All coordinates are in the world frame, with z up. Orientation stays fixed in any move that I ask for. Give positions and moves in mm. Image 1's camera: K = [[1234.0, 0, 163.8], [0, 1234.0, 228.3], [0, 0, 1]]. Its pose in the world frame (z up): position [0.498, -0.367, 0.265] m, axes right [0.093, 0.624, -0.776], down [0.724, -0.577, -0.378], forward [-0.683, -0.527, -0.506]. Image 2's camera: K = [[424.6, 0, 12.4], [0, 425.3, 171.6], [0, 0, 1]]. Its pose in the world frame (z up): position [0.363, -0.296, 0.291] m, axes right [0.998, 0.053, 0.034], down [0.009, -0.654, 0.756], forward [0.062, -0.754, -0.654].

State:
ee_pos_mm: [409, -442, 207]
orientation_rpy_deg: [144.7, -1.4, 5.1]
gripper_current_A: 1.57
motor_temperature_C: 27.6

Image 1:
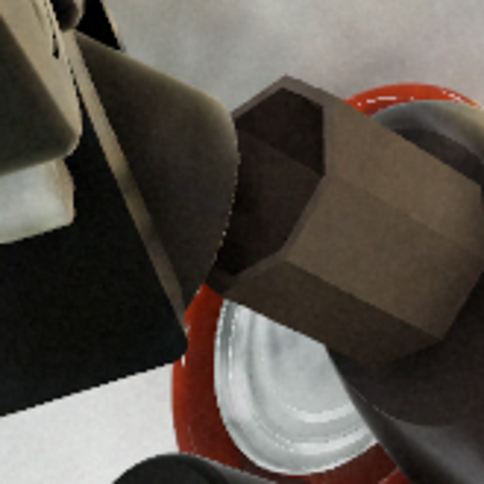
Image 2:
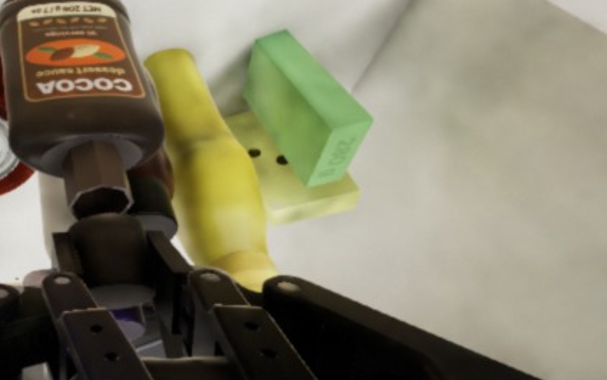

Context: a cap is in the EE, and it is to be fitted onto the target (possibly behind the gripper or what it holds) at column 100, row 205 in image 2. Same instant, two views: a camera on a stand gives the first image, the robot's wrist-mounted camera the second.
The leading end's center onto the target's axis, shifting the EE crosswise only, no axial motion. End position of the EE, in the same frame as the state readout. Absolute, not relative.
[406, -433, 207]

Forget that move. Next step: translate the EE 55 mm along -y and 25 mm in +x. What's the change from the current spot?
[25, -55, 0]

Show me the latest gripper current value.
1.57 A
